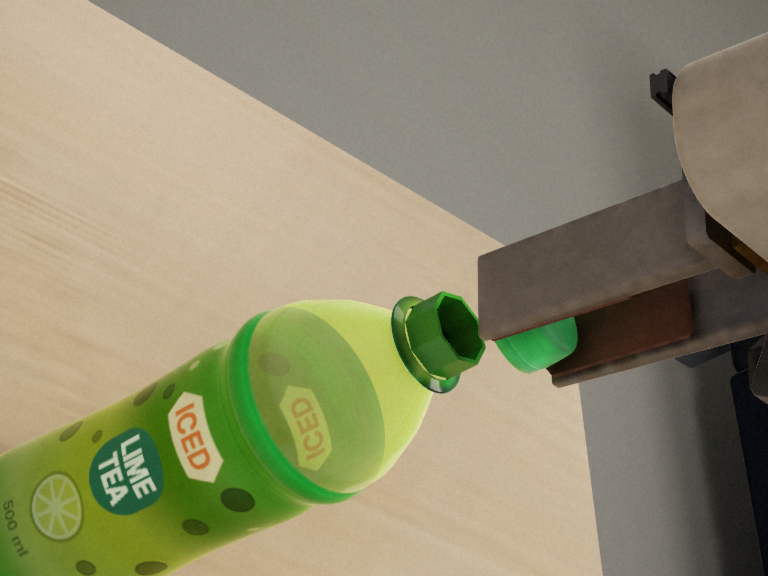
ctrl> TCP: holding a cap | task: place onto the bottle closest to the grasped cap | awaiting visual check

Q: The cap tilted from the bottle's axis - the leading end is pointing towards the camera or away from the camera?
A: Towards
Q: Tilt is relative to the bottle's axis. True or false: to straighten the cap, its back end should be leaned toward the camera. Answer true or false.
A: true
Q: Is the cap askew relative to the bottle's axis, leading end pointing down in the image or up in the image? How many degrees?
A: Down, 1 degree
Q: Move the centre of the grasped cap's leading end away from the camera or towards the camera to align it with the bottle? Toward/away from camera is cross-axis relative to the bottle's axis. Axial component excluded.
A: Away
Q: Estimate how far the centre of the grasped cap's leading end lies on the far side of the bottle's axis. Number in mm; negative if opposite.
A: -4.6
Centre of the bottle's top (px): (460, 327)
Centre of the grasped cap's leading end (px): (510, 329)
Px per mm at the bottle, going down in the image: 3.3
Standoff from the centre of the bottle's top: 18.0 mm
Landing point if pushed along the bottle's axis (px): (463, 352)
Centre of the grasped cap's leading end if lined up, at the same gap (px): (505, 304)
